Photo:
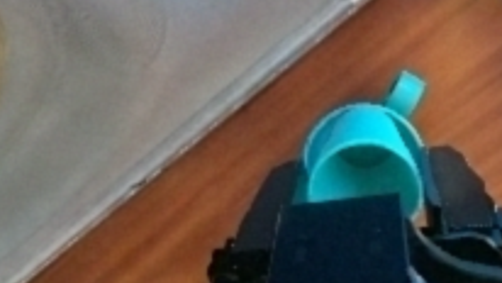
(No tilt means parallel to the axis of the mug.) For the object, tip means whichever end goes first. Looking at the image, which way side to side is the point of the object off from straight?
Left

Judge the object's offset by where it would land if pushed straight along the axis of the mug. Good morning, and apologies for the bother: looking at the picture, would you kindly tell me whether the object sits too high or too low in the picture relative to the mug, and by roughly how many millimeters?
Too high, by 14 mm

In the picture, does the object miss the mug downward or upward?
It misses upward in the picture.

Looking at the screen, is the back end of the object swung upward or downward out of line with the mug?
downward

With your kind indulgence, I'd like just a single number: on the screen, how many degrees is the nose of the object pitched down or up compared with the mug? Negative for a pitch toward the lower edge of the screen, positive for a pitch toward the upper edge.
+12°

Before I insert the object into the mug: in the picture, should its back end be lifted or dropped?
Lifted
